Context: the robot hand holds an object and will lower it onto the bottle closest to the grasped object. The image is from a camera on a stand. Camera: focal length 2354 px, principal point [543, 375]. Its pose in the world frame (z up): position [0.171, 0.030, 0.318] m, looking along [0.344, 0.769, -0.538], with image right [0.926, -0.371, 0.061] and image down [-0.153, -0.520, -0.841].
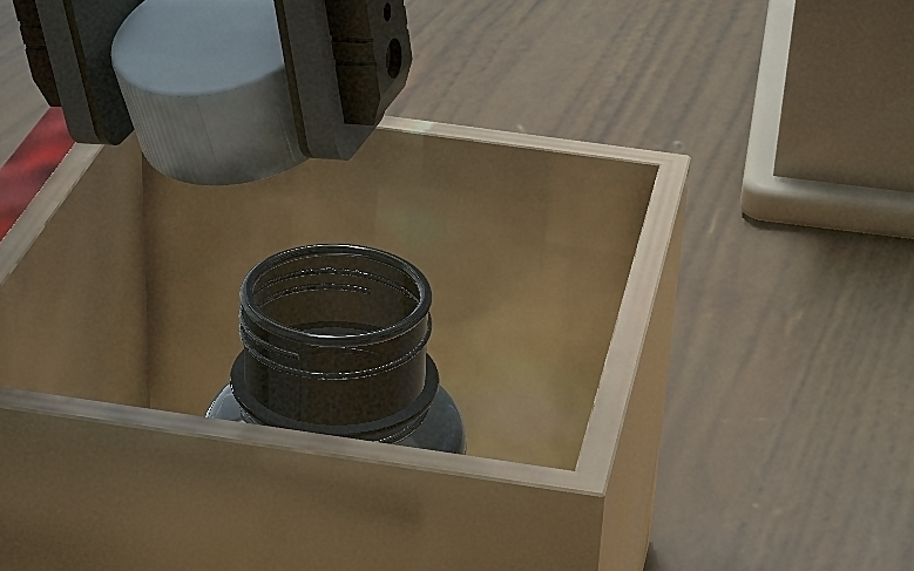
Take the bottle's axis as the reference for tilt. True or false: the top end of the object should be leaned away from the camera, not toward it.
True

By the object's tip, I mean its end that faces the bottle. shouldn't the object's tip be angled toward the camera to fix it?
yes

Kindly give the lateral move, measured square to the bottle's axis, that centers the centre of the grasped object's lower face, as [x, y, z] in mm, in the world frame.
[10.7, -16.9, 0.0]

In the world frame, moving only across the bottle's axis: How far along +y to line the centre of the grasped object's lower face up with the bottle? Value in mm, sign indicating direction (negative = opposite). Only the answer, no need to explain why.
-16.9

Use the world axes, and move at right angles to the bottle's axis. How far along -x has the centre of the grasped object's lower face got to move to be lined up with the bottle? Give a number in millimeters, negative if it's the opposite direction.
-10.7

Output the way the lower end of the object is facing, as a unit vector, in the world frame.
[0.27, 0.08, -0.96]

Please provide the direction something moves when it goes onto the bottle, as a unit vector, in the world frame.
[0.00, 0.00, -1.00]

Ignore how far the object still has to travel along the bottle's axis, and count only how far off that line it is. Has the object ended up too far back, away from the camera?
Yes

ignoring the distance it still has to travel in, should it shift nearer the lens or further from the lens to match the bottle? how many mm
nearer the lens, 13.1 mm

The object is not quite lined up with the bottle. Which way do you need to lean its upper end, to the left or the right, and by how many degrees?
To the right, 13.7°

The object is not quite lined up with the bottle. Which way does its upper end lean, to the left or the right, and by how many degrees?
To the left, 13.7°
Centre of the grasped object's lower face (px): [247, 117]
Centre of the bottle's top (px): [336, 288]
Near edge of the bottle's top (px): [337, 339]
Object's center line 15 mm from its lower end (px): [224, 44]
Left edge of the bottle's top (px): [238, 287]
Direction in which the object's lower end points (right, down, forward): [0.16, 0.72, 0.67]
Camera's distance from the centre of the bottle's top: 40.1 cm
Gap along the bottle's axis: 25.5 mm
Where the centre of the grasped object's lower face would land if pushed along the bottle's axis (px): [248, 249]
